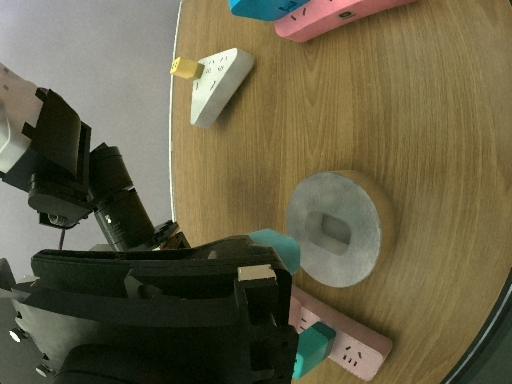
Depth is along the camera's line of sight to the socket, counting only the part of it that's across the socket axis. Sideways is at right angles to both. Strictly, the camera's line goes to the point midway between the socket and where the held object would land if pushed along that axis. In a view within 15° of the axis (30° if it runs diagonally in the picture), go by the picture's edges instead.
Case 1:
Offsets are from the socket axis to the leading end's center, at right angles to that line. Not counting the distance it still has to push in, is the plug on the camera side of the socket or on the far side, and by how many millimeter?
On the far side, 21.9 mm.

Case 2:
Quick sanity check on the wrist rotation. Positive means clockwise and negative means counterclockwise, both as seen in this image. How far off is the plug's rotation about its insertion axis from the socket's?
-6°

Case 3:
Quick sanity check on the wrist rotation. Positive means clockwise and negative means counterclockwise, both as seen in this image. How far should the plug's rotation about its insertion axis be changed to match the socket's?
6°
